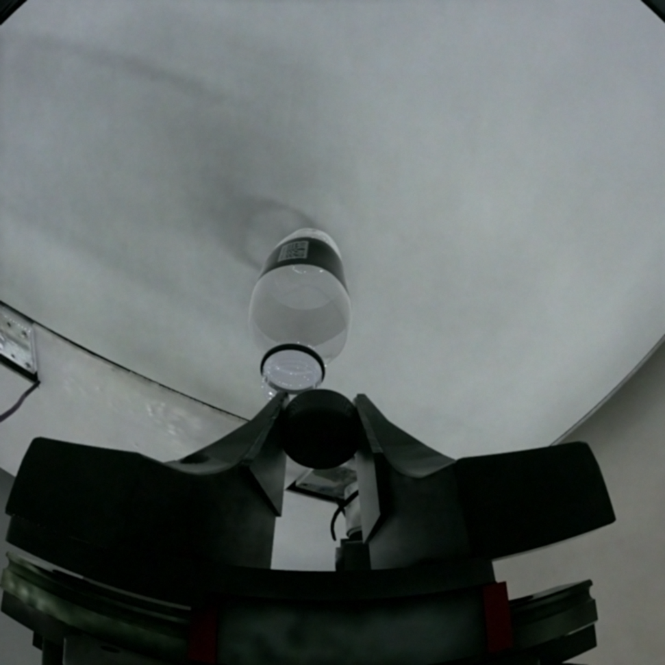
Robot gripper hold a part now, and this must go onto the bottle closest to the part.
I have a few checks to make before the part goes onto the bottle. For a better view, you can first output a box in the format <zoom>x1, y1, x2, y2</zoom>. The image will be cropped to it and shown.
<zoom>230, 290, 440, 500</zoom>
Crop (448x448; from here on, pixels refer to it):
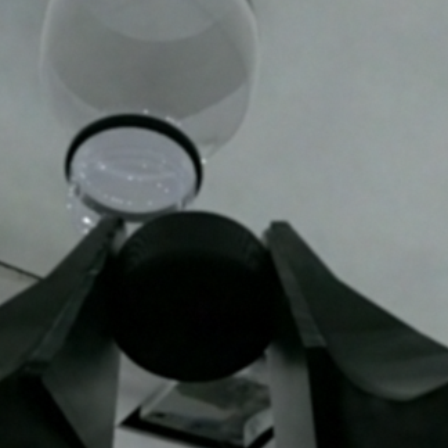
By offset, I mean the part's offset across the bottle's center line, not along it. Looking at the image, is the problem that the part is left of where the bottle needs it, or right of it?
It's right of it.
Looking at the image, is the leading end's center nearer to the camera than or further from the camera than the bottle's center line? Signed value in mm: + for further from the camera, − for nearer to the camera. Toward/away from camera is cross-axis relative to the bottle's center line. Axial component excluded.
-3
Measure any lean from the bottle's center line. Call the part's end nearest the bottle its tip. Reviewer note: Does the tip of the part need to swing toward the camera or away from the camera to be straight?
The tip needs to swing 15° toward the camera.
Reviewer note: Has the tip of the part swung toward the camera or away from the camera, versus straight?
The tip has swung 15° away from the camera.
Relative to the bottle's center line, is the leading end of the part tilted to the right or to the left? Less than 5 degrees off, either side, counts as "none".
none
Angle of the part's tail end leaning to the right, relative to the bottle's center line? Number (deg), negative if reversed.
-1
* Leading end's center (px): (193, 278)
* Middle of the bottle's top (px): (128, 220)
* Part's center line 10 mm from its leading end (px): (192, 310)
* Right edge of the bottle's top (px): (188, 224)
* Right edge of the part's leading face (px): (272, 283)
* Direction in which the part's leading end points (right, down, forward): [-0.01, -0.36, 0.93]
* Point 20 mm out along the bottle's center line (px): (119, 296)
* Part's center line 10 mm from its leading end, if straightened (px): (192, 320)
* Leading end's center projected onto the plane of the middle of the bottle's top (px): (194, 215)
